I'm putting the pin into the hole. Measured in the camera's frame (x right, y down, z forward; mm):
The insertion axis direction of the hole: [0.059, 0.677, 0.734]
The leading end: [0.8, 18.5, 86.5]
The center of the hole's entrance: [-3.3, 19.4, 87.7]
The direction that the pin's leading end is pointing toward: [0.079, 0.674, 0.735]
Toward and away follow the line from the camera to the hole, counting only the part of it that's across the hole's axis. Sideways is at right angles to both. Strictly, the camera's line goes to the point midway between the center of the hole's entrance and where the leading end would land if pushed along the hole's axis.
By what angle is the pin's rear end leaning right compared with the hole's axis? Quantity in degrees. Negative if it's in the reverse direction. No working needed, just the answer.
-1
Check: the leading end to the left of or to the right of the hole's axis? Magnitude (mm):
4.1 mm right
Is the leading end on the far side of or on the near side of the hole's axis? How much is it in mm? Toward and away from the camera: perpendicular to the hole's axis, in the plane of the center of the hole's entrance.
0.8 mm to the near side
